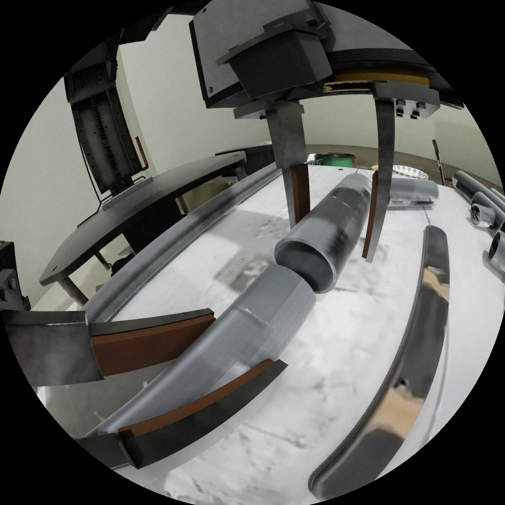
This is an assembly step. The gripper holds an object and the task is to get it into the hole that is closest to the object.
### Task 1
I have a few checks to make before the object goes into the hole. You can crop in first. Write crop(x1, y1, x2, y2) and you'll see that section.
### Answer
crop(90, 220, 330, 460)
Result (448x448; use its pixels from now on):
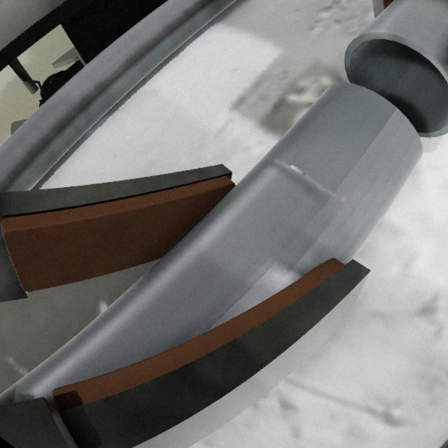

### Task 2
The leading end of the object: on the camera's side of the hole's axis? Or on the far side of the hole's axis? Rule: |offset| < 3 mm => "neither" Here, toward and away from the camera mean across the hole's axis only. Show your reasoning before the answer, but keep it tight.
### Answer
Leading end at (370, 128), hole at (399, 88)
Gap along the axis ≈ 12.4 mm
Pushed straight in, it lands at (398, 92)
Its miss has a component of 4.2 px away from the camera
Scale that way ≈ 2.4 px/mm
Offset = 4.2 / 2.4 = 1.8 mm
=> neither
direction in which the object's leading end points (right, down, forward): [0.64, -0.60, 0.48]
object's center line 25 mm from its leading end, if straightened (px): (298, 212)
